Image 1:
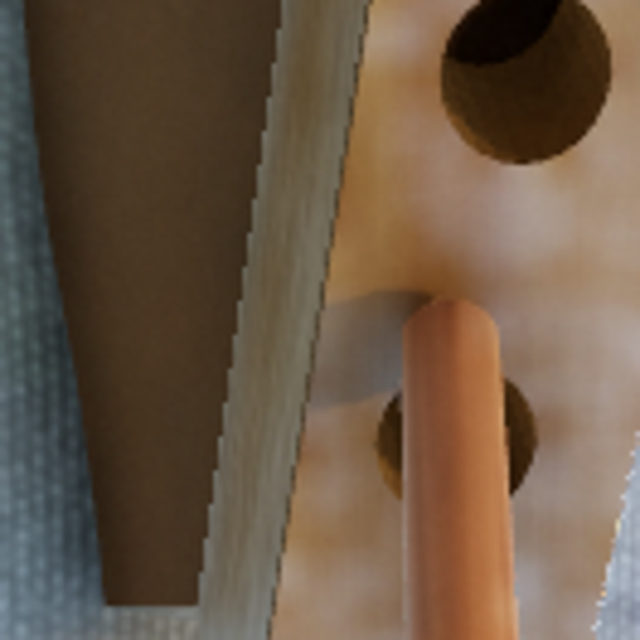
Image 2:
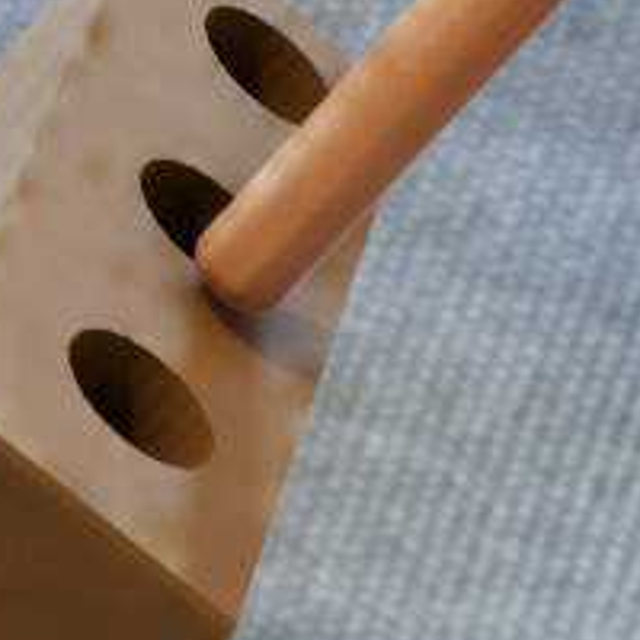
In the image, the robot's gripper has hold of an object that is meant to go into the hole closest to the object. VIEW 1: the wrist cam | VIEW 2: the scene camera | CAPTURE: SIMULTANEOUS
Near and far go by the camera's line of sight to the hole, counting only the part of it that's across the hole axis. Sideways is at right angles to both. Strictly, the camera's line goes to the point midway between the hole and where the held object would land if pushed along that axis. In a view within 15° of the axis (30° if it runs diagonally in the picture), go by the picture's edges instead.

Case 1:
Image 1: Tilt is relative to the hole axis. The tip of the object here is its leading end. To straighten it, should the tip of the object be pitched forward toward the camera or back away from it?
The tip should be pitched back away from the camera.
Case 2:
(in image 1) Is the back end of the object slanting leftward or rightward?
It slants leftward.
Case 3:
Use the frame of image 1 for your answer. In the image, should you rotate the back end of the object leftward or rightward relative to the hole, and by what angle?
Rightward, 9.1°
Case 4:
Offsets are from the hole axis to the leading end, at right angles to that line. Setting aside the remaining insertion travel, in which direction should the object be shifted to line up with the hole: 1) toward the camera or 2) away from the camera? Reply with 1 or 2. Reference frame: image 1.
2
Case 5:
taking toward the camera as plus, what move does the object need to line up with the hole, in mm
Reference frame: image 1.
-7.0 mm
